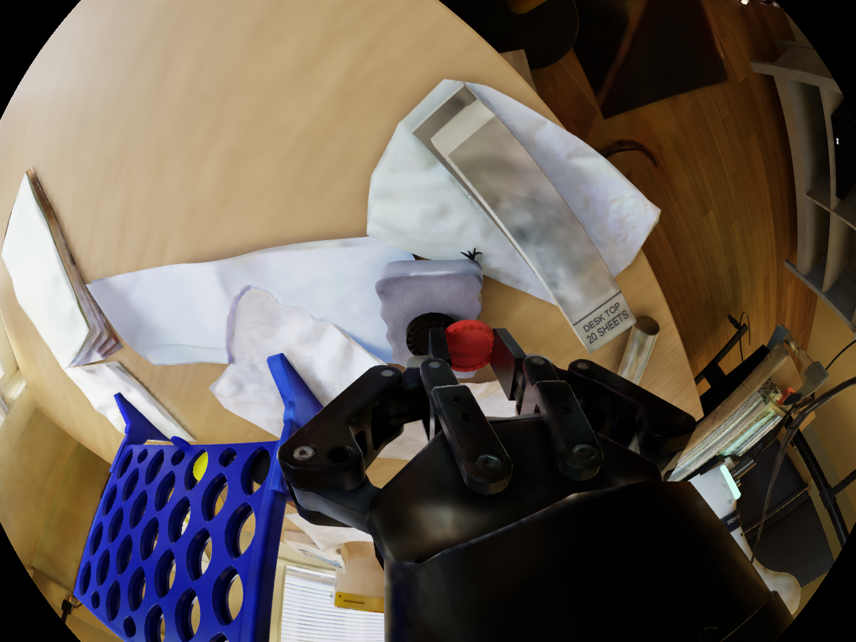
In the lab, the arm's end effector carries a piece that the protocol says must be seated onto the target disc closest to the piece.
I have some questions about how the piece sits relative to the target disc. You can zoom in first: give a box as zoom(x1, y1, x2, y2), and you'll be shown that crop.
zoom(330, 230, 520, 420)
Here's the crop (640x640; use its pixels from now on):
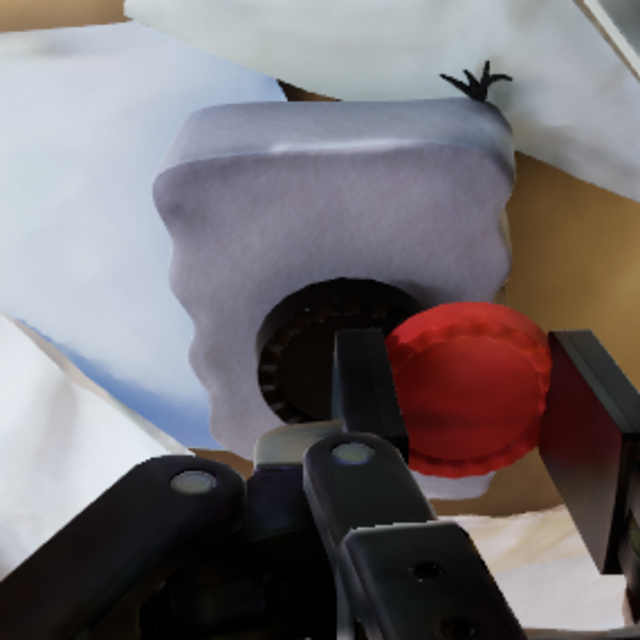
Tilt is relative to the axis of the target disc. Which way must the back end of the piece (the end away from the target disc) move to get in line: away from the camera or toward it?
Away from the camera
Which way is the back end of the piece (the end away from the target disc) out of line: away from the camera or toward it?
Toward it
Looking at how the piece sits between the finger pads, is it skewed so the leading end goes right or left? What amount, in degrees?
0 deg
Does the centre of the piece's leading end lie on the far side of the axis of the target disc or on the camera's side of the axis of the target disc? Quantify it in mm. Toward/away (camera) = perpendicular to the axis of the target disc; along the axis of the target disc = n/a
camera's side, 1 mm
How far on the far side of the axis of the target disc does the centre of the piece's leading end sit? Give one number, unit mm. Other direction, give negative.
-1
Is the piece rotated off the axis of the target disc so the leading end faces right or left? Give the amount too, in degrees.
left, 2 deg
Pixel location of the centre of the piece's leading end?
(462, 381)
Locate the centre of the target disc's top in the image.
(352, 377)
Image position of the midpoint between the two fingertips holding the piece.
(461, 387)
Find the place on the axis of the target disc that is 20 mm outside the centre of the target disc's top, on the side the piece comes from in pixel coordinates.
(359, 465)
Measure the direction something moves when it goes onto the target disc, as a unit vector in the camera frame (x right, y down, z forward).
[-0.04, -0.62, 0.79]
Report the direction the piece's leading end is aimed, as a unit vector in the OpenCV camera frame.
[-0.06, -0.55, 0.83]
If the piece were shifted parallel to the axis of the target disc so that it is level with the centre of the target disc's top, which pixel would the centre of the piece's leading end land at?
(458, 360)
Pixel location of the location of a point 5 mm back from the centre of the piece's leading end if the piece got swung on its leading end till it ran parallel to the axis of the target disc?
(467, 402)
